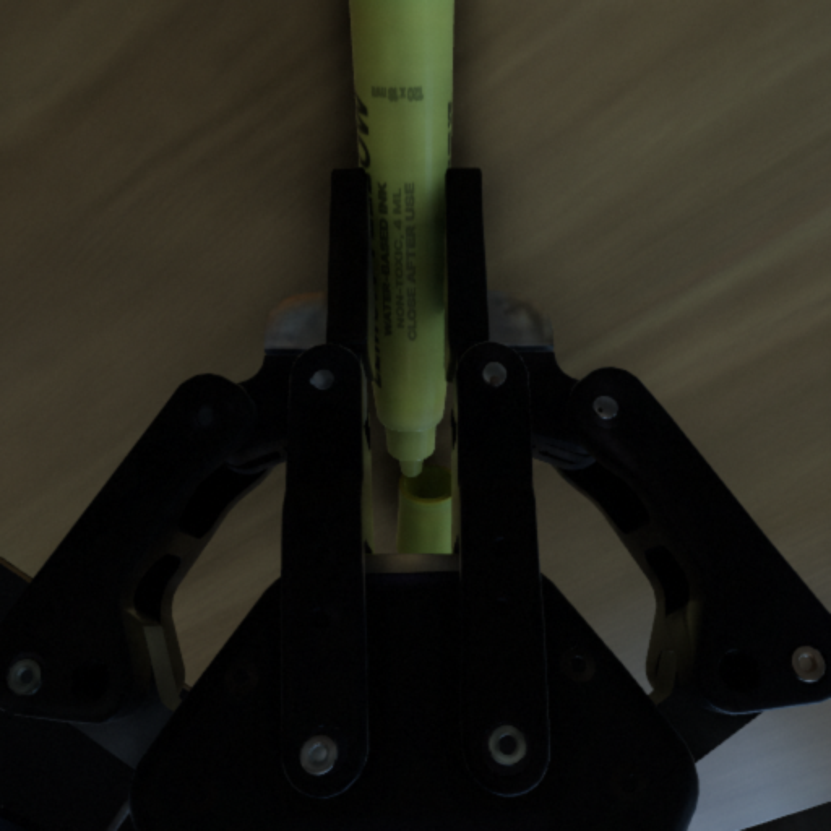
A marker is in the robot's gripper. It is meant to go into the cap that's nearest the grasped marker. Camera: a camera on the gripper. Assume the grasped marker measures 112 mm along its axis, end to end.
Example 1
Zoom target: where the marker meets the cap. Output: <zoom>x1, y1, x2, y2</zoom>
<zoom>330, 330, 500, 500</zoom>
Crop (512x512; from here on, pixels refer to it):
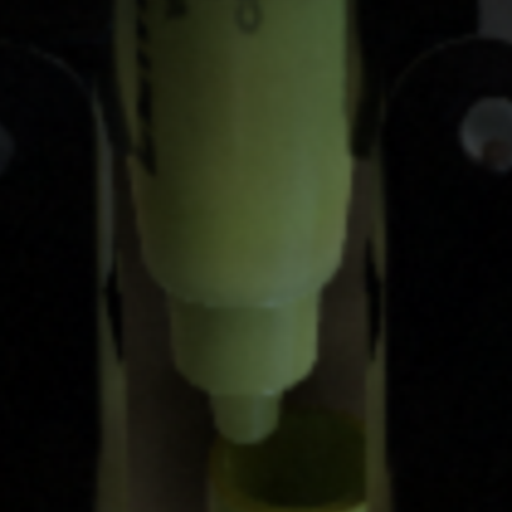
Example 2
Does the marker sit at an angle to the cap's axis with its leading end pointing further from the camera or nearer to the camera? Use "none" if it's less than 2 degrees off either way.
none
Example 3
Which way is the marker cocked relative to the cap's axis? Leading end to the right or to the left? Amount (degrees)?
0.5 degrees left
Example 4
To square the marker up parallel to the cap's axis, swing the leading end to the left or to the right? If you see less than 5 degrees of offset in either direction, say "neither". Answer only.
neither
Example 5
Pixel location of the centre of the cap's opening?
x=299, y=459
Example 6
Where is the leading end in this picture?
x=246, y=442
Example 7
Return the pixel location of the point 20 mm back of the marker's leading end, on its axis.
x=242, y=244
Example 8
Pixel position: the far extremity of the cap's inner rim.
x=297, y=413
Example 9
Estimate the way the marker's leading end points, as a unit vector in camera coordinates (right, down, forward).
[0.01, 0.84, 0.55]
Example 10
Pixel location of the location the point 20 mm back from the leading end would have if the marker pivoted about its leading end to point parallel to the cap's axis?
x=240, y=246
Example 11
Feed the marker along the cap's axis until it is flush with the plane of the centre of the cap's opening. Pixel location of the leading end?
x=247, y=461
